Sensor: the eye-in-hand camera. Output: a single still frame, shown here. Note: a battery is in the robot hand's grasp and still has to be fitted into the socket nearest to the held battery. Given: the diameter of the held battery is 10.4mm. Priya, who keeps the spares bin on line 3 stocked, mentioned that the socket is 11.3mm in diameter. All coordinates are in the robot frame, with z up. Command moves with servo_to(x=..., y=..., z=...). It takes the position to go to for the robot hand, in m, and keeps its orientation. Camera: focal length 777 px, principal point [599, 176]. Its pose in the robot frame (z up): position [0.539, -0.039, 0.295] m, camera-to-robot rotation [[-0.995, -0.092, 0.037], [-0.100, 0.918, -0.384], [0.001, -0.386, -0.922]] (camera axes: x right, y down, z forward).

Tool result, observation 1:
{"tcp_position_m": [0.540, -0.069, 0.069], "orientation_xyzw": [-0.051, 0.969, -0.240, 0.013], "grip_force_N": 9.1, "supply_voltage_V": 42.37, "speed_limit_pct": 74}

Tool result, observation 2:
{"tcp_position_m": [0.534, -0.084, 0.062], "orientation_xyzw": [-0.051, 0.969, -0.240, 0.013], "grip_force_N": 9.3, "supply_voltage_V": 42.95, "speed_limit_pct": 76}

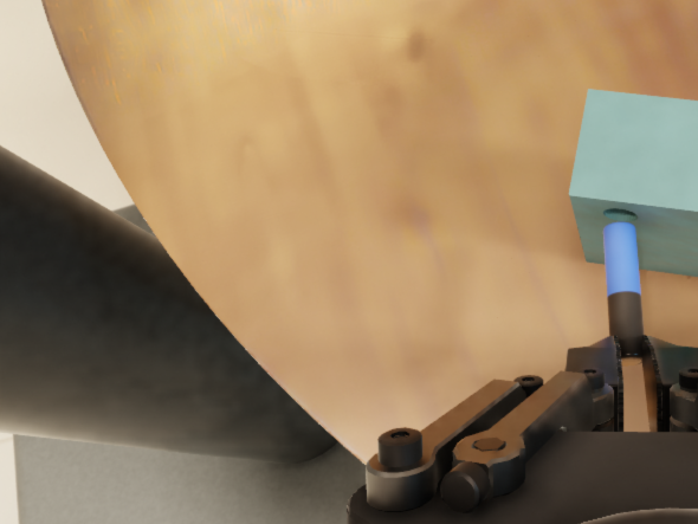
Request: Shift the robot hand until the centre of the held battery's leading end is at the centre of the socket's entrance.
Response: servo_to(x=0.534, y=-0.087, z=0.062)
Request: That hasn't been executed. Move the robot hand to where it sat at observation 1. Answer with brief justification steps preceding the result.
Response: Now at [0.534, -0.084, 0.062]
Move by [0.006, 0.015, 0.007]
x: 0.534 + 0.006 = 0.540
y: -0.084 + 0.015 = -0.069
z: 0.062 + 0.007 = 0.069
So: servo_to(x=0.540, y=-0.069, z=0.069)
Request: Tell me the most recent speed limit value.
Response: 76%
